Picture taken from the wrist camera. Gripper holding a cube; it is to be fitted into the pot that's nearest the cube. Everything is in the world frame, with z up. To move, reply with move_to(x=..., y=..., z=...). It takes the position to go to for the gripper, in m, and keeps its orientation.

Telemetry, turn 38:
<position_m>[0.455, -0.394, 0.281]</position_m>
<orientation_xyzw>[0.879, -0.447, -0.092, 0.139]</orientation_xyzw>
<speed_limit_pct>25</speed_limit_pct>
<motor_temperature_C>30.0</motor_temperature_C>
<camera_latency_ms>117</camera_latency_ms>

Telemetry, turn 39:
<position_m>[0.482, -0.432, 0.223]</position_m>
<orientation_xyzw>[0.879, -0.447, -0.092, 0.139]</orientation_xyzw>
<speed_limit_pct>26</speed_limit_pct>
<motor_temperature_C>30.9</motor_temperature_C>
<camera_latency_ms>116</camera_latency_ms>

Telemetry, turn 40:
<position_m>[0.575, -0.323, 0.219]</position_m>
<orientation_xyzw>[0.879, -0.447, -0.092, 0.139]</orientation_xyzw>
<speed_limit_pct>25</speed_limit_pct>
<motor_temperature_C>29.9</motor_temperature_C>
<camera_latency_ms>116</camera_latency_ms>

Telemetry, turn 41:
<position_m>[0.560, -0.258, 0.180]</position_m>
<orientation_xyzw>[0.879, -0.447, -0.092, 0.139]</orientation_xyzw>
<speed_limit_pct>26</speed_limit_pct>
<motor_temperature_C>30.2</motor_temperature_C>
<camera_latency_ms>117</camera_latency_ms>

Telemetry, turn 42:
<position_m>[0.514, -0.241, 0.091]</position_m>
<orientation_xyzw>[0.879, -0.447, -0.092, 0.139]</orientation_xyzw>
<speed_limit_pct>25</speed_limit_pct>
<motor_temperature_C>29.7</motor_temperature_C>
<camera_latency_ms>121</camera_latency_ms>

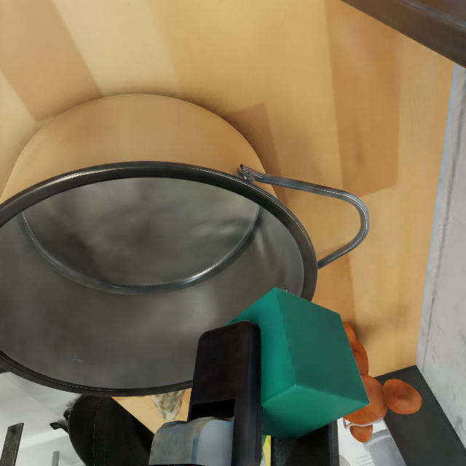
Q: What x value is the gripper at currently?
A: 0.514 m

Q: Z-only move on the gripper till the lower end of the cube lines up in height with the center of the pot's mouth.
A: move_to(x=0.514, y=-0.241, z=0.067)

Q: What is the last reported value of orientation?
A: [0.879, -0.447, -0.092, 0.139]

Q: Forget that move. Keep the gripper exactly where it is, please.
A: move_to(x=0.514, y=-0.241, z=0.091)
